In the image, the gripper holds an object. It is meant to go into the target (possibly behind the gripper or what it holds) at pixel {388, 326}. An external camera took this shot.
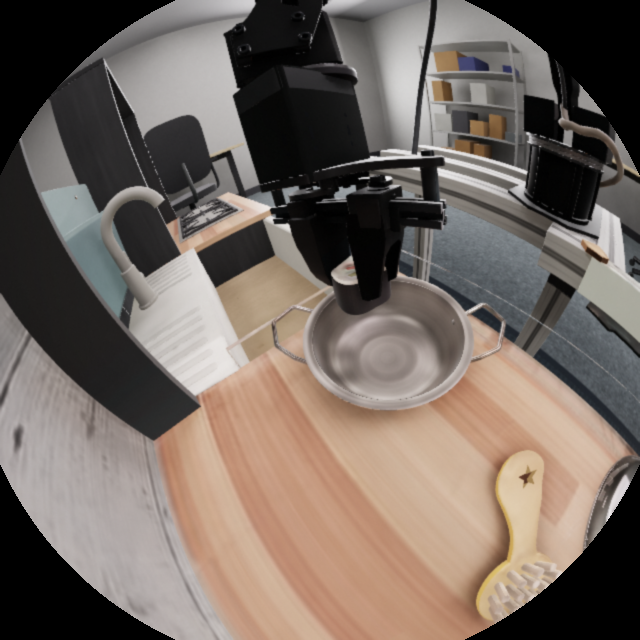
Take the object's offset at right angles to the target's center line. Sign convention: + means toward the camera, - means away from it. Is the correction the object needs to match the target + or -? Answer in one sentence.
The correction is +.

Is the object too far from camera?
Yes

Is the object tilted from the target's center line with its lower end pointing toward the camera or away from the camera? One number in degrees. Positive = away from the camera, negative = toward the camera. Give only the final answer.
-7

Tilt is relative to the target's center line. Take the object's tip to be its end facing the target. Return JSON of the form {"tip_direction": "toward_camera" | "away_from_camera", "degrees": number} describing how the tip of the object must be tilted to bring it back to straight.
{"tip_direction": "away_from_camera", "degrees": 7}

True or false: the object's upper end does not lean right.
true

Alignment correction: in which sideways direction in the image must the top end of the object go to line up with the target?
Right
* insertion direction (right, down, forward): [0.20, 0.69, 0.70]
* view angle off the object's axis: 56°
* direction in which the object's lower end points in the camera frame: [0.23, 0.76, 0.60]
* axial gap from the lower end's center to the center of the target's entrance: 3 mm
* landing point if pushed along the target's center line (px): (364, 301)
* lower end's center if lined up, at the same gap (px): (388, 322)
